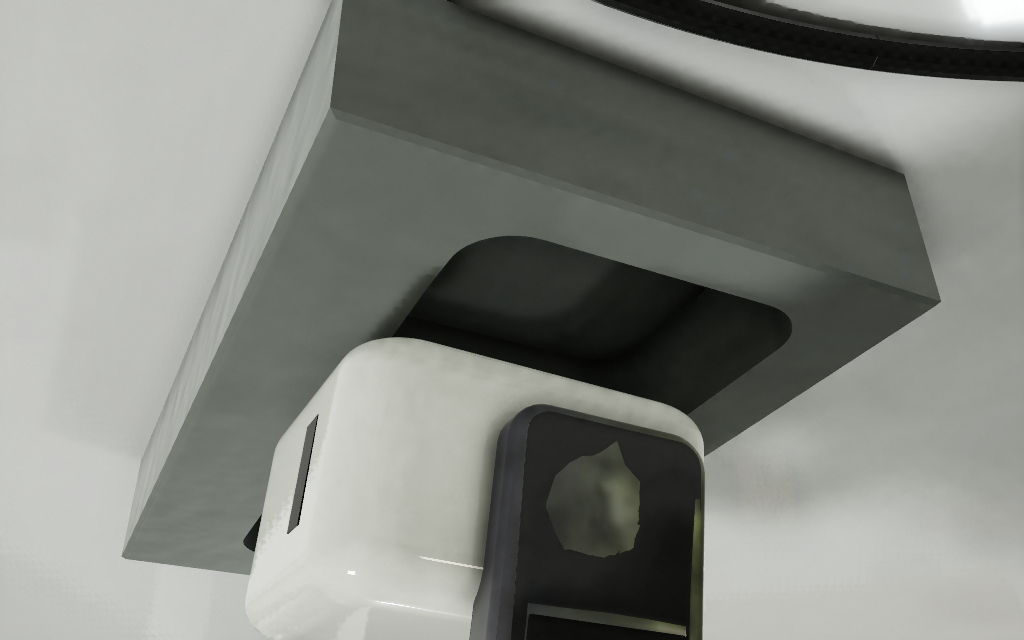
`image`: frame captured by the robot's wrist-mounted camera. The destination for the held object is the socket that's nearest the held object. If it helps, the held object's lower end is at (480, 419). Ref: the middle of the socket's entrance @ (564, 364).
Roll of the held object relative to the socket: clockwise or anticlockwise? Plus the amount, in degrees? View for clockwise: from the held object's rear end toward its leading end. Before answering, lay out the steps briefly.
Across its leading end, its midline runs from (322, 381) to (621, 453)
Matched to the socket, that would run from (323, 380) to (620, 454)
So it's rolled about 1° anticlockwise
So: anticlockwise, 1 deg
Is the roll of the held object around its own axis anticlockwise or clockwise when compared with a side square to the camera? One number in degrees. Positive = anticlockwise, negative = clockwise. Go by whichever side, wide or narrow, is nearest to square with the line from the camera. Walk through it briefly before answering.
Across its leading end, its midline runs from (322, 381) to (621, 453)
Square to the camera, that would run from (317, 403) to (641, 435)
So it's rolled about 21° clockwise
So: -21
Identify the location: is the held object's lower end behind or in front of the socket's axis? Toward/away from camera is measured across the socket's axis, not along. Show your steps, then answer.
Leading end at (480, 419), socket at (564, 364)
Gap along the axis ≈ 7.5 mm
Pushed straight in, it lands at (480, 369)
Its miss has a component of 3.1 px away from the viewer
Scale that way ≈ 3.74 px/mm
Offset = 3.1 / 3.74 = 0.8 mm
So: behind
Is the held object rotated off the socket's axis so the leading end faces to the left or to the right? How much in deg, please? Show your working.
Leading end at (480, 419)
20 mm back along its center line: (464, 575)
If it were straight, that would be at (479, 571)
The difference has a component of 15.4 px to the left
At about 8.39 px/mm, that's 15.4 / 8.39 = 1.8 mm
Its rear end leans asin(1.8 / 20) = 5° that way, so its leading end points to the right
So: right, 5 deg
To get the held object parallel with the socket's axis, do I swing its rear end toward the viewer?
yes
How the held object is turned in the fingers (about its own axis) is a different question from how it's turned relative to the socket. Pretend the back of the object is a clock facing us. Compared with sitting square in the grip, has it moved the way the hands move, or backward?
It has moved the way the hands move, 4°.
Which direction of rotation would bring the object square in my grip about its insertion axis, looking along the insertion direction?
Counterclockwise
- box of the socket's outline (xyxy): [342, 220, 818, 460]
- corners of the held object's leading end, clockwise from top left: (374, 314), (710, 405), (552, 491), (283, 431)
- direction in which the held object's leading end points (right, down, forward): [0.08, -0.89, 0.45]
